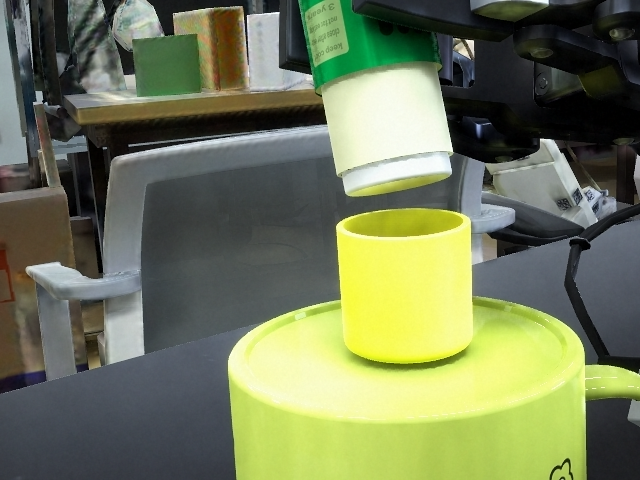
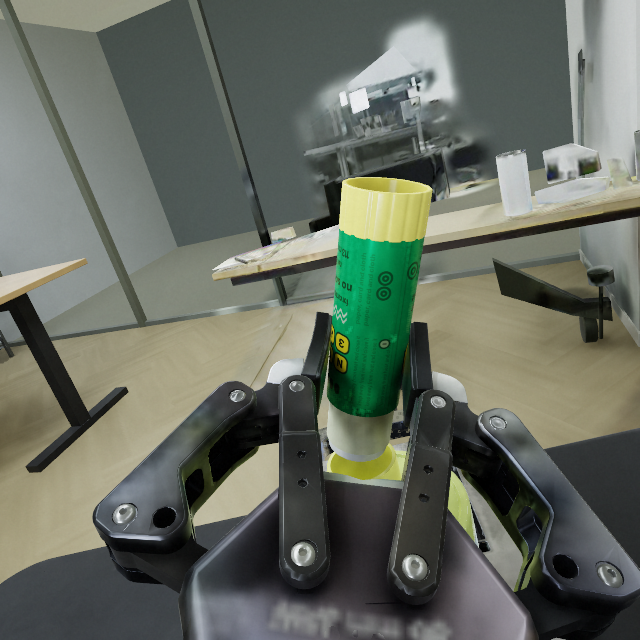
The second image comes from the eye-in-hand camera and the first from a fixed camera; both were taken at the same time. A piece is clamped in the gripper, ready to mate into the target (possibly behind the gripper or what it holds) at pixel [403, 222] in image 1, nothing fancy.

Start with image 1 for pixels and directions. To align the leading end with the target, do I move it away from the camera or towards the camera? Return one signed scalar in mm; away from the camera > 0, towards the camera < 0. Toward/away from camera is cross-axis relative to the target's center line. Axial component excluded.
0.0

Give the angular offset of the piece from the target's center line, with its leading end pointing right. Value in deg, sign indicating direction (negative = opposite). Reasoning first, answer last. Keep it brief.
Leading end at (398, 186)
30 mm back along its center line: (374, 58)
If it were straight, that would be at (393, 53)
The difference has a component of 19.3 px left
At about 4.43 px/mm, that's 19.3 / 4.43 = 4.4 mm
Its rear end leans asin(4.4 / 30) = 8° that way, so its leading end points right
Answer: 8

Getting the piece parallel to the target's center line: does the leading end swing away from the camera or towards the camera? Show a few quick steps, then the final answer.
If it were straight, the piece would be seen about 79° from end-on
It's seen about 96° from end-on
Its rear end leans 96 - 79 = 17° away from the camera, so its leading end points towards the camera
Answer: Away
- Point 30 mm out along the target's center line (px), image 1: (397, 92)
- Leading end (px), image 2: (357, 442)
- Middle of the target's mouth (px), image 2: (360, 459)
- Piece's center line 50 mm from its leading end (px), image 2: (369, 340)
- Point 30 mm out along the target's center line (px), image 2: (344, 402)
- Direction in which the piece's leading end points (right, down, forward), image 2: [-0.06, 0.90, 0.43]
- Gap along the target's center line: 8.7 mm
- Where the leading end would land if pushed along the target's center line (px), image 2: (361, 458)
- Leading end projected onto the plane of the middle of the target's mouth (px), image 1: (400, 222)
